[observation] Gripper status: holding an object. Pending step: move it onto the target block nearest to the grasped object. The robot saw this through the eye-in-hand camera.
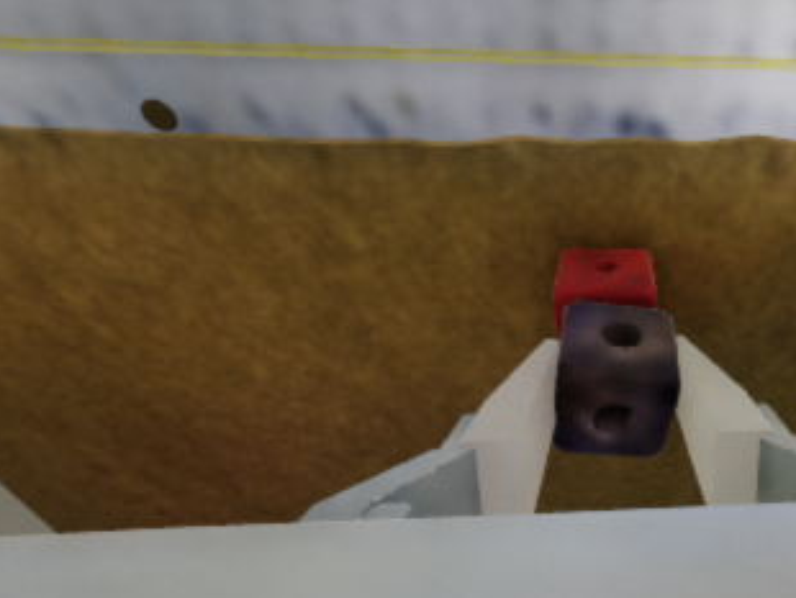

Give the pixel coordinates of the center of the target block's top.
[605, 333]
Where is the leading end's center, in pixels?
[612, 344]
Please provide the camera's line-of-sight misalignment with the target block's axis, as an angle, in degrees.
34
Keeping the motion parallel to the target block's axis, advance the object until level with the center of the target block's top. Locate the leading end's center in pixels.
[612, 342]
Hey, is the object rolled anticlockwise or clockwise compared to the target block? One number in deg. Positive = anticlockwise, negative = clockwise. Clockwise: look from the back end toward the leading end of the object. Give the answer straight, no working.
-8
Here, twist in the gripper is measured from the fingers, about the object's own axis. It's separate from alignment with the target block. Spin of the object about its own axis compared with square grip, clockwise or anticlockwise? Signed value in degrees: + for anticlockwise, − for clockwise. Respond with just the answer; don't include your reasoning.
-9
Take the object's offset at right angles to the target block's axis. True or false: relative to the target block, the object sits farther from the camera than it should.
True
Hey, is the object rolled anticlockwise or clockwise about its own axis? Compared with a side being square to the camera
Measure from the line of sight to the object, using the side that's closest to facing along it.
clockwise
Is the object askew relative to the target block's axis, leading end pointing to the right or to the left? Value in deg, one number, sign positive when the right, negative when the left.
0
